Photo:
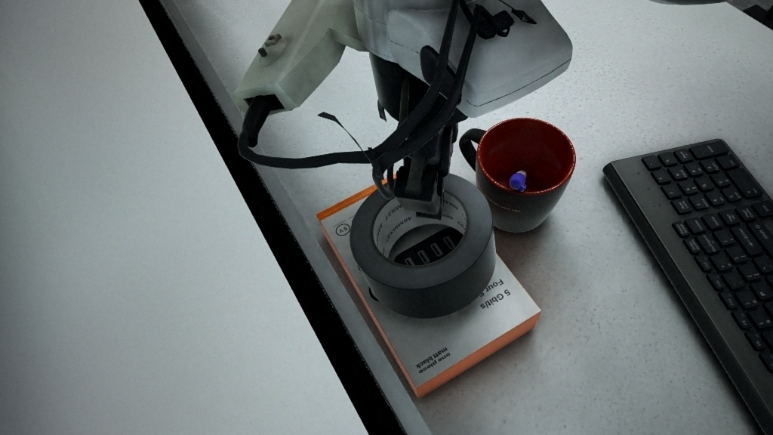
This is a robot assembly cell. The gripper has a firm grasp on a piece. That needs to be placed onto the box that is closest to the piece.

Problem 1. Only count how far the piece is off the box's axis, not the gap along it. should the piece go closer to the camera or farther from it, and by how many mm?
farther from the camera, 7.2 mm
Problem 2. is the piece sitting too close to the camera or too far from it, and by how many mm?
too close to the camera, 7.2 mm
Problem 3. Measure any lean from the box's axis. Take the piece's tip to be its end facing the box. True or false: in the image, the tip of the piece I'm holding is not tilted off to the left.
True
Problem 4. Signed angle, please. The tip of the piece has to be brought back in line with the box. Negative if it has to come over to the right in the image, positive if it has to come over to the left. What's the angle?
8.1°
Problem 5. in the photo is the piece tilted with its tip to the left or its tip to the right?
right
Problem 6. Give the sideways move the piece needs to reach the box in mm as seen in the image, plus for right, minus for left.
-8.1 mm
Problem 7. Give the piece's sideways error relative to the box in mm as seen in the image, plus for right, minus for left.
+8.1 mm
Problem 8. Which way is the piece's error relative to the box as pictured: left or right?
Right
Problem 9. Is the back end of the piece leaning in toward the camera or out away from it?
away
